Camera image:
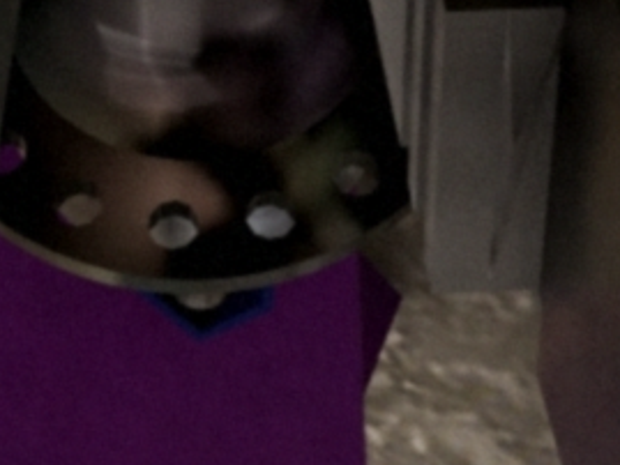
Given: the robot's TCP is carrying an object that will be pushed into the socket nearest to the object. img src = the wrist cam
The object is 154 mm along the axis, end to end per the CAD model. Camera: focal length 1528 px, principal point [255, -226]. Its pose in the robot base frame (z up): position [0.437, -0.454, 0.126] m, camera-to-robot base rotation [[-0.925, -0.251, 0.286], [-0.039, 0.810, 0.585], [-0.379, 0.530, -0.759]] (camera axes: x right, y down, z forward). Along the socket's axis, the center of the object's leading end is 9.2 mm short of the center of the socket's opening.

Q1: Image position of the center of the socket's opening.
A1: [206, 257]
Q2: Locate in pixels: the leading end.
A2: [201, 273]
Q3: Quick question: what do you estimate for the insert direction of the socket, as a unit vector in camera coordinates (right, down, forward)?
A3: [-0.28, 0.54, 0.80]
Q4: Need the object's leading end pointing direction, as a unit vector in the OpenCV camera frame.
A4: [-0.02, 0.63, 0.78]
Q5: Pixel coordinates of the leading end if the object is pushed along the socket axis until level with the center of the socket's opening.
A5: [179, 298]
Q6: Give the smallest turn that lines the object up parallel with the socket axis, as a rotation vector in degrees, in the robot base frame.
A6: [1, -4, -15]
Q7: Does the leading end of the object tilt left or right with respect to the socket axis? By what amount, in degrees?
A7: 15° right
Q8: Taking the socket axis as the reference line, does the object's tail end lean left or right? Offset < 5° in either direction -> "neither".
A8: left
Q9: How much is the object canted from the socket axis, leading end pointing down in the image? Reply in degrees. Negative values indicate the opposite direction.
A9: 5
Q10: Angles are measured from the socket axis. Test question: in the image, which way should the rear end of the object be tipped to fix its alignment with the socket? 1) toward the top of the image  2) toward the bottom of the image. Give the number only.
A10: 2
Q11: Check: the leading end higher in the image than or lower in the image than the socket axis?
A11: lower
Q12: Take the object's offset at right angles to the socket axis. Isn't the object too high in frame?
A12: No
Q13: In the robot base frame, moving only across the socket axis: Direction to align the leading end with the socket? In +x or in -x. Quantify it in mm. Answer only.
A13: 0.8 mm -x
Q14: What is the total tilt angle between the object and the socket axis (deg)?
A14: 16
